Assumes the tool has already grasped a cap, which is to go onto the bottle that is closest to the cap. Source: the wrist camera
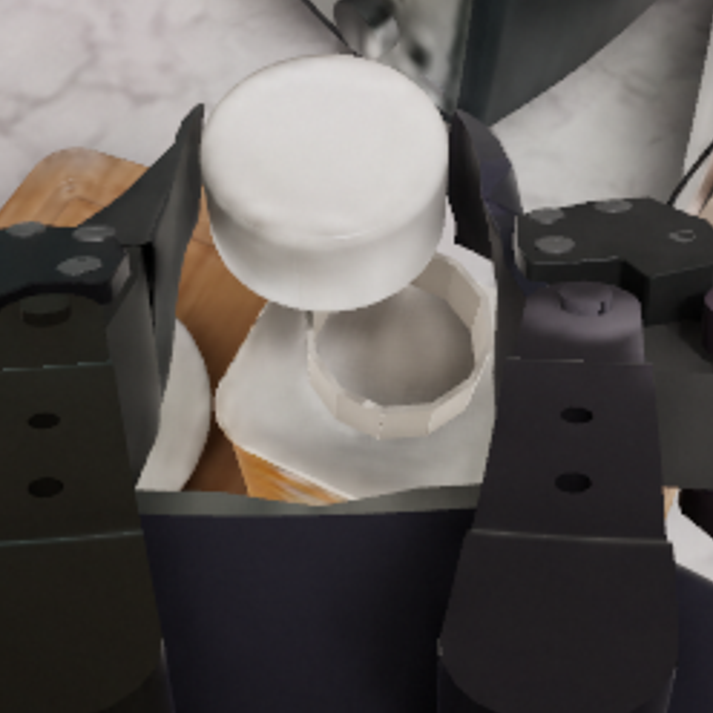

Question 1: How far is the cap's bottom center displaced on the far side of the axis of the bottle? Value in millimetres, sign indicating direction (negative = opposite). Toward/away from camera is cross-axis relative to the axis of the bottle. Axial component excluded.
11.1
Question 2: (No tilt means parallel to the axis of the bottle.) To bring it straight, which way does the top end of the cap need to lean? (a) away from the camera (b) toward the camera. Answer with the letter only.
b
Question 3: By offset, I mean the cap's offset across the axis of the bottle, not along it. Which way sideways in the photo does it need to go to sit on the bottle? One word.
right
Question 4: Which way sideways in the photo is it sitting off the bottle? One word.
left
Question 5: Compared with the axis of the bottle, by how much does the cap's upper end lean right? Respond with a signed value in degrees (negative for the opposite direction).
-2
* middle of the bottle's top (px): [399, 325]
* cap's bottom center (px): [327, 214]
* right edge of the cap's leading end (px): [445, 220]
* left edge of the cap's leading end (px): [211, 206]
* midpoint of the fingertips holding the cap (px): [326, 169]
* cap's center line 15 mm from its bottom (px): [326, 162]
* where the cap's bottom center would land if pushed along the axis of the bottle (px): [327, 269]
